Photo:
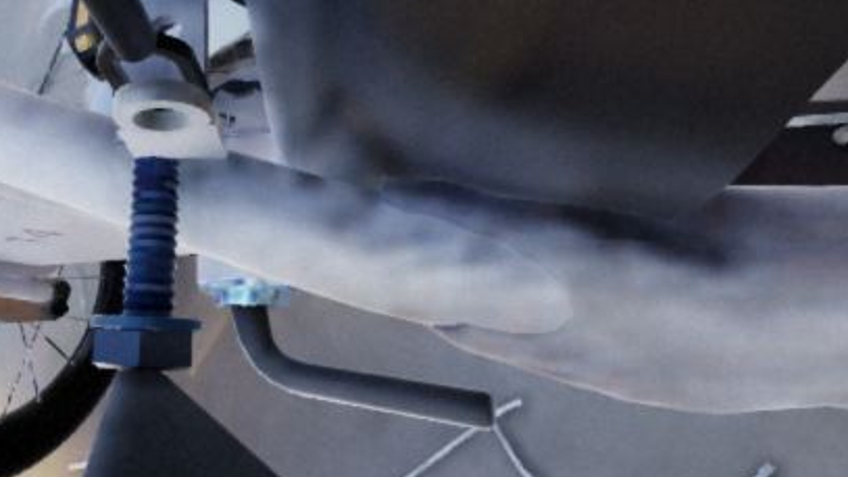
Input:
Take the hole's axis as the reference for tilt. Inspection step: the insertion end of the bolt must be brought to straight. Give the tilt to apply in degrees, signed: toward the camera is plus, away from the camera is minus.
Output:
-5°
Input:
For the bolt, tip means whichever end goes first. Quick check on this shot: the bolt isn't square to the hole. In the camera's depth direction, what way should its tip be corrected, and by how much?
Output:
Away from the camera, 5°
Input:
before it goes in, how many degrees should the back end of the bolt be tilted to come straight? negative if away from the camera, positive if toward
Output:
+5°
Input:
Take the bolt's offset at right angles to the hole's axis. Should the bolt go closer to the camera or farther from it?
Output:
Farther
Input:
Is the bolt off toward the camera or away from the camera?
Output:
toward the camera
